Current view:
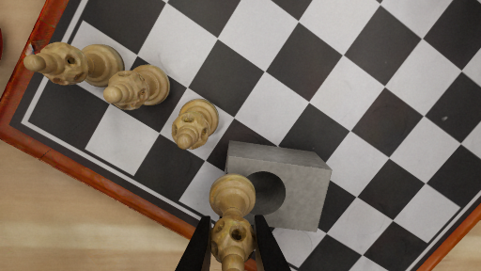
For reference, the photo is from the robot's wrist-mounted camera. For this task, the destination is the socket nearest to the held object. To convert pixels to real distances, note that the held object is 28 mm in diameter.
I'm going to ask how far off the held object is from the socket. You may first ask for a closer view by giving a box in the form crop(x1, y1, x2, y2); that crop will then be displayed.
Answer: crop(120, 101, 290, 271)
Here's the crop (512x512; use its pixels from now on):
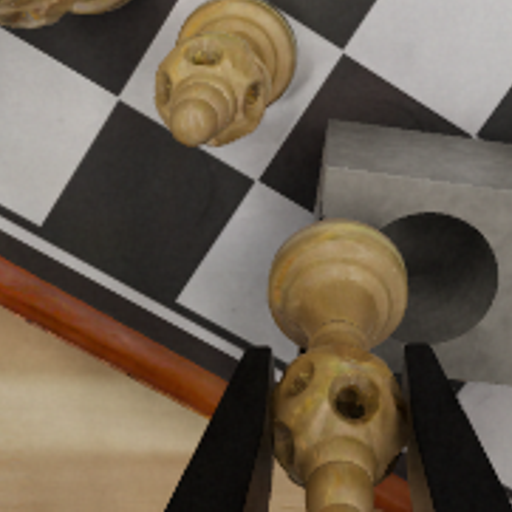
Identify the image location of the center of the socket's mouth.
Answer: (426, 280)
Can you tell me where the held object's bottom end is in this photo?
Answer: (338, 275)
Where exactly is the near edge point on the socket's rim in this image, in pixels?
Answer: (419, 212)
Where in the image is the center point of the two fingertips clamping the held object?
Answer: (328, 360)
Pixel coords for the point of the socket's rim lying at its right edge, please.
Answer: (498, 271)
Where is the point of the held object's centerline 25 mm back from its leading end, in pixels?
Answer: (336, 350)
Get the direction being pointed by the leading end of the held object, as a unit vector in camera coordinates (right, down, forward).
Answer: [-0.02, -0.33, 0.95]
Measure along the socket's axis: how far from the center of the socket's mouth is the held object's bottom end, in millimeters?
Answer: 3.9 mm
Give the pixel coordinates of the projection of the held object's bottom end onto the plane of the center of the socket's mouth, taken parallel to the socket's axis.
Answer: (338, 266)
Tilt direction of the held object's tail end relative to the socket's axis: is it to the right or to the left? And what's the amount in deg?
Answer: 1° left
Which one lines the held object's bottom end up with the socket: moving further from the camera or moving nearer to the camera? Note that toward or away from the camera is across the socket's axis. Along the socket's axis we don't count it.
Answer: further
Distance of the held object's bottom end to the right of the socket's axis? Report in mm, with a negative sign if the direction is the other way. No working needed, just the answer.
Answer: -18.2
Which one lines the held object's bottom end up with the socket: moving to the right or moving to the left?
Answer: right
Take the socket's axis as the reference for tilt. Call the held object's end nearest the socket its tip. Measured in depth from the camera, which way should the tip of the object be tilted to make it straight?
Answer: Away from the camera
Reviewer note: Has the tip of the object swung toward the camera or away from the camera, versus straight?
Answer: The tip has swung 5° toward the camera.
